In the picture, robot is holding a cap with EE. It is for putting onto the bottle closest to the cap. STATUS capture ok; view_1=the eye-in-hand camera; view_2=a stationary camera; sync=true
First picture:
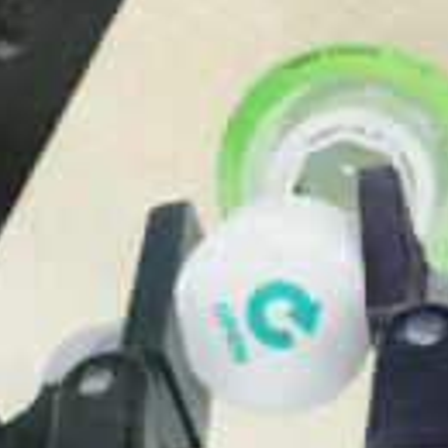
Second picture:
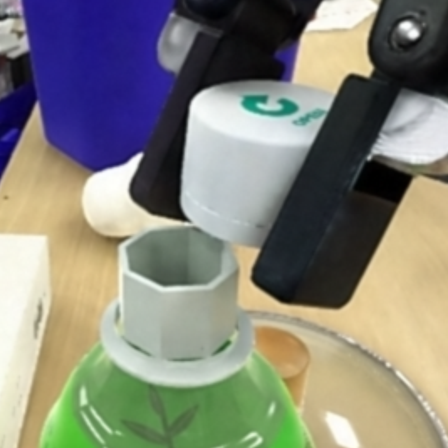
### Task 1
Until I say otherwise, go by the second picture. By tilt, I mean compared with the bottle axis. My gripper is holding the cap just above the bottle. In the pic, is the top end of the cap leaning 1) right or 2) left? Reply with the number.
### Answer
1

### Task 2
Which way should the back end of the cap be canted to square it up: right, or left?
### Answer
It should be canted left.

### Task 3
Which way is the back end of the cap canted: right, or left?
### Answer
It's canted right.

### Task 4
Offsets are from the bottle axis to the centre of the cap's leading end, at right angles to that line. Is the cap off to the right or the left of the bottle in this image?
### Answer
The right

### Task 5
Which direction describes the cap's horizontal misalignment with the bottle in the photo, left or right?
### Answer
Right

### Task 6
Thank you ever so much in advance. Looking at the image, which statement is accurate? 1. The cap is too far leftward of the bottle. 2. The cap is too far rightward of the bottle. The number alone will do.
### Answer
2
